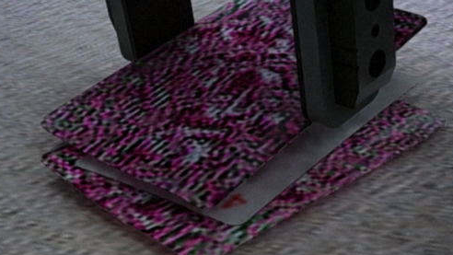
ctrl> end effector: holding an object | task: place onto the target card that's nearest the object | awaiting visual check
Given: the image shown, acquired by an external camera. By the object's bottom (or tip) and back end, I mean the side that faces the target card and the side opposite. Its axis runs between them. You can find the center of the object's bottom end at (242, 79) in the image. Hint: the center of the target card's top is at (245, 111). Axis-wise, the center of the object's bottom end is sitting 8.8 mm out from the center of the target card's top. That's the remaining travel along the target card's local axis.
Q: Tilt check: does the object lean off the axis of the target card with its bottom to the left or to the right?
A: Right
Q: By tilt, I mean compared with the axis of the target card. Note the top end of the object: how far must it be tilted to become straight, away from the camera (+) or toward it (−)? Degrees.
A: 8°
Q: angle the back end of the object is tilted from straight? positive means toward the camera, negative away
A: +8°
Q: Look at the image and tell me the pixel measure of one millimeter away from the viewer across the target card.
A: 1.7
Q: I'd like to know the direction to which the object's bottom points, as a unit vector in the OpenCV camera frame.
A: [0.14, 0.78, 0.61]
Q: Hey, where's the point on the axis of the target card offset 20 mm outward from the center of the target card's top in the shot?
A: (242, 38)
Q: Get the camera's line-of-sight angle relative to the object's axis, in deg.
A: 58
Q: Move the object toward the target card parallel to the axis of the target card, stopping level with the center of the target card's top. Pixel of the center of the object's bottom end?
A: (243, 110)
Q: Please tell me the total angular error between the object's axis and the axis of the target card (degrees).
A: 10
